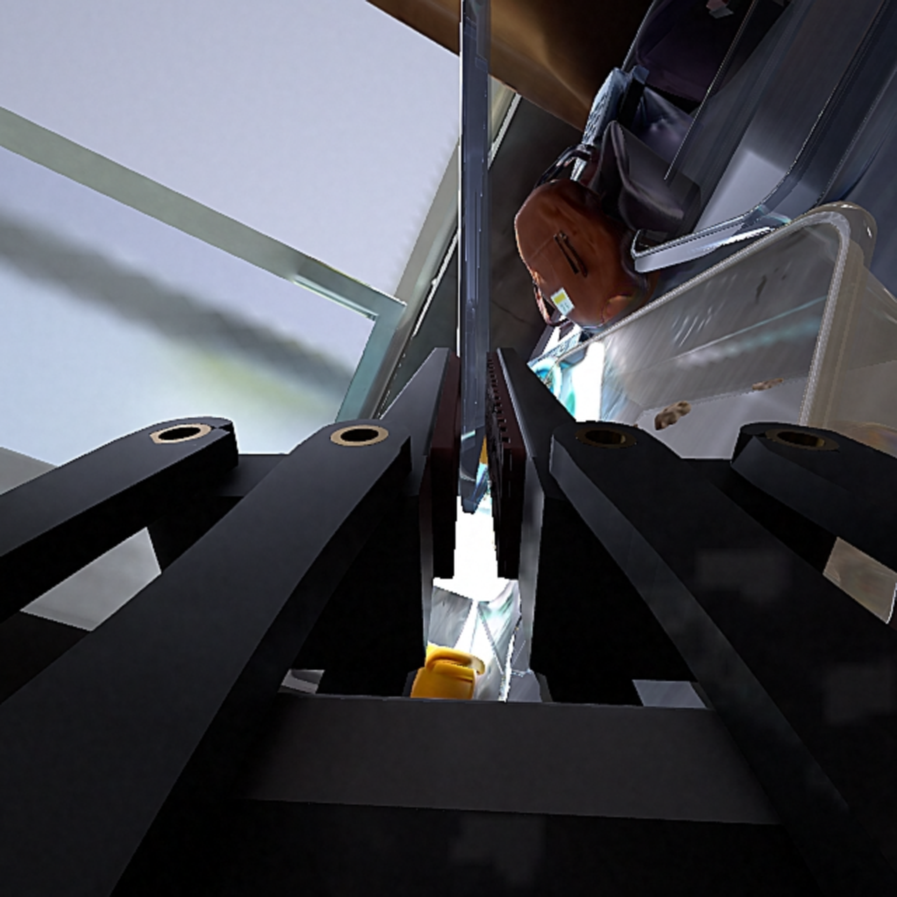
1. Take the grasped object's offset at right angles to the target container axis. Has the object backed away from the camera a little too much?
No

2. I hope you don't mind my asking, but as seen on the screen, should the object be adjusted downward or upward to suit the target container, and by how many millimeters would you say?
Downward, 16.5 mm

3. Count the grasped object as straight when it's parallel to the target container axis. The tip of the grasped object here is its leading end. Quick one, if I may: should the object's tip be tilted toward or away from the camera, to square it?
Away

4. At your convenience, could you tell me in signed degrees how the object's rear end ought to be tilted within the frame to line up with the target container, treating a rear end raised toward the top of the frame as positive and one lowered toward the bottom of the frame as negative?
+25°

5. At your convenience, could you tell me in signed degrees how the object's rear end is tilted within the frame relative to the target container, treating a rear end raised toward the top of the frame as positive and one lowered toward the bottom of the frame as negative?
-25°
